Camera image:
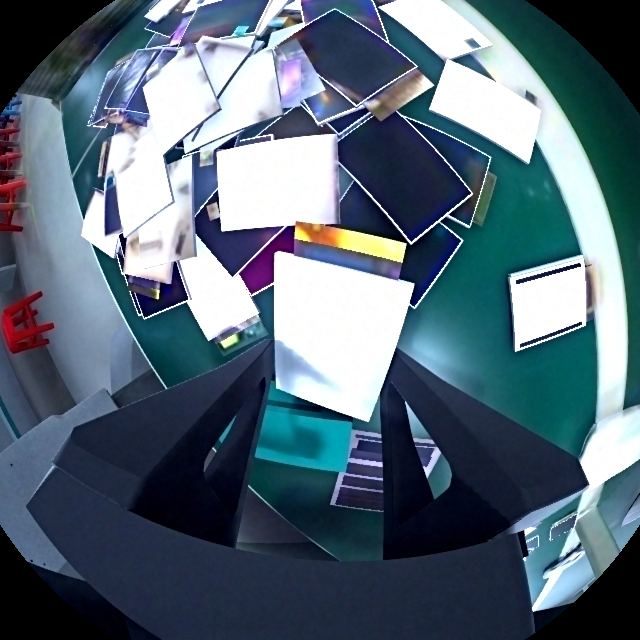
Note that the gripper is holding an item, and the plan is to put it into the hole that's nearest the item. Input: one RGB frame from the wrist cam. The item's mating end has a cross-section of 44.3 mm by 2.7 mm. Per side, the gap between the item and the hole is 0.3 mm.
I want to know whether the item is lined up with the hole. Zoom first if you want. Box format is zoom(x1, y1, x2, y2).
zoom(180, 230, 460, 510)
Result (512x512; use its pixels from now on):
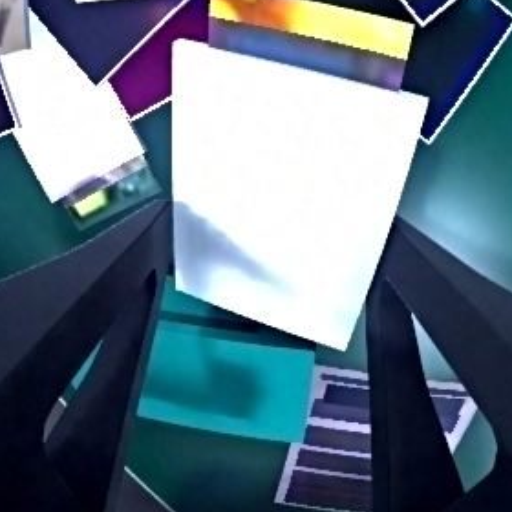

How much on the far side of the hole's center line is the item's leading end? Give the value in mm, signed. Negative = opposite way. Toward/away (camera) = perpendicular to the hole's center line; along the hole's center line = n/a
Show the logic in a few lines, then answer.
Leading end at [259, 317], hole at [178, 317]
Gap along the axis ≈ 10.6 mm
Pushed straight in, it lands at [259, 342]
Its miss has a component of 34.8 px closer to the camera
Scale that way ≈ 2.98 px/mm
Offset = 34.8 / 2.98 = 11.7 mm
Answer: -11.7

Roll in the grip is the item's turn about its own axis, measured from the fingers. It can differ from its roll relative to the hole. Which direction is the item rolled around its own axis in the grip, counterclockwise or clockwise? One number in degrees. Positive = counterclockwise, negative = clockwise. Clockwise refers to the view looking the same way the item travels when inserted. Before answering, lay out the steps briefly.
Across its leading end, its midline runs from [180, 286] to [343, 347]
Square in the fingers, that would run from [170, 306] to [346, 324]
So it's rolled about 19° clockwise
Answer: -19

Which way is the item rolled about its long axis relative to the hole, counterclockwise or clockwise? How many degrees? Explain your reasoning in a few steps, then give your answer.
Across its leading end, its midline runs from [180, 286] to [343, 347]
Matched to the hole, that would run from [172, 299] to [346, 332]
So it's rolled about 12° clockwise
Answer: Clockwise, 12 deg

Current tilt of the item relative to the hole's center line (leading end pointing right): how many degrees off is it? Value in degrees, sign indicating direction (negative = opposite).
-7

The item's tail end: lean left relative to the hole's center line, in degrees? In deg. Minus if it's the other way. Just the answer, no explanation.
-7

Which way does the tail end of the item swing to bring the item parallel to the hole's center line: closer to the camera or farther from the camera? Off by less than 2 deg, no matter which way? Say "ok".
ok

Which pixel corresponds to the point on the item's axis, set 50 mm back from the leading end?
[286, 137]

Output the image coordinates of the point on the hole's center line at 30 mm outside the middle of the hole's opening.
[160, 236]

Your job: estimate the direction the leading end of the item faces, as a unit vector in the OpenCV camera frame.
[-0.09, 0.83, 0.55]

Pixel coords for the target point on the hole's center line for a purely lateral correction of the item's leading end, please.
[172, 292]

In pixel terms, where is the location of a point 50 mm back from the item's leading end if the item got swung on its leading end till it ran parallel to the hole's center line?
[252, 135]
